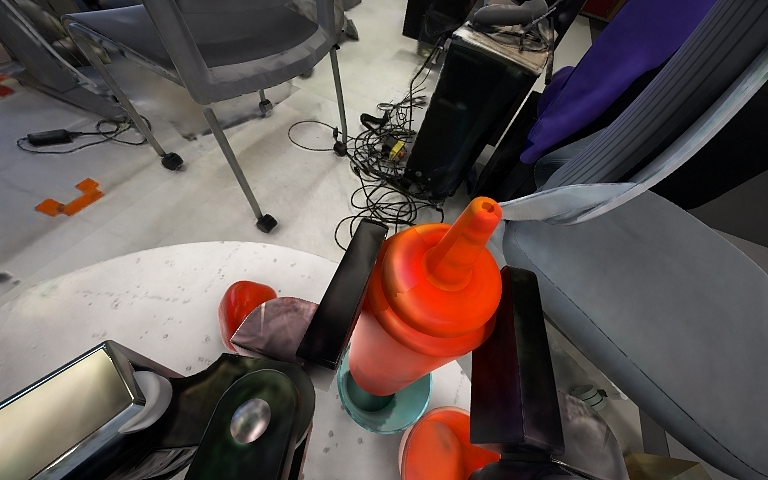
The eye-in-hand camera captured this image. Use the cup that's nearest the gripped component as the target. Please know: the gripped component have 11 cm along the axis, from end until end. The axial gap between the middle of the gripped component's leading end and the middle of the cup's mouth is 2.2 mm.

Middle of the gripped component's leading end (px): (381, 357)
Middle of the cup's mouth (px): (386, 375)
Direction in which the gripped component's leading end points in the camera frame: [-0.17, 0.53, 0.83]
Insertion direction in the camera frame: [-0.15, 0.53, 0.83]
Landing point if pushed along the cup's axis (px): (381, 357)
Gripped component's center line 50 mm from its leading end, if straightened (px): (402, 336)
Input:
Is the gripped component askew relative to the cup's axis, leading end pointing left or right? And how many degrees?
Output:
Left, 1°
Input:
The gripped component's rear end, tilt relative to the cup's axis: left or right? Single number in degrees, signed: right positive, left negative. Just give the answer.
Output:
1
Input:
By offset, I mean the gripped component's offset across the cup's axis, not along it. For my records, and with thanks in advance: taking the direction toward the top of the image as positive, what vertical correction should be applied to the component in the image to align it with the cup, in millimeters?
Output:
-8 mm
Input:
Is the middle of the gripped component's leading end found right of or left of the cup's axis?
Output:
Left
